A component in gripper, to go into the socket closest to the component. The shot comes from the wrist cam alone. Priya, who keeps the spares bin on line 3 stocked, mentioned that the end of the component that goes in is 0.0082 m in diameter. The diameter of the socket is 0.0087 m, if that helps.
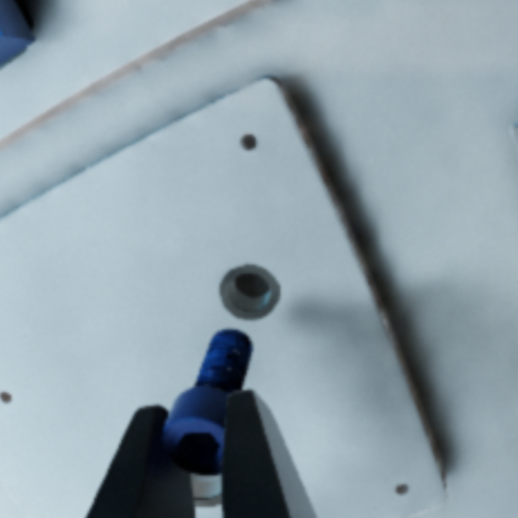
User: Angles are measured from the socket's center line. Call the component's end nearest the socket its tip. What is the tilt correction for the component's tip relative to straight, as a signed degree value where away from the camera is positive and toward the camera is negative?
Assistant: +12.0°
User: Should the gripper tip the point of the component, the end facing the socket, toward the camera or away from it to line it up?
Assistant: Away from it
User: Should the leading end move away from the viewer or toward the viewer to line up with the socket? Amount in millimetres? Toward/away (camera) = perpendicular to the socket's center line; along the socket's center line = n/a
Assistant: toward, 5 mm
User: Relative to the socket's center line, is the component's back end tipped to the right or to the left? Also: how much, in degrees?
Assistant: left, 0.4°
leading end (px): x=231, y=345
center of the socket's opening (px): x=249, y=292
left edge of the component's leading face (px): x=211, y=339
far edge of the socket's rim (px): x=244, y=311
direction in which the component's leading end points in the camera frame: [0.22, -0.53, 0.82]
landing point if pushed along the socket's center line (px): x=241, y=314
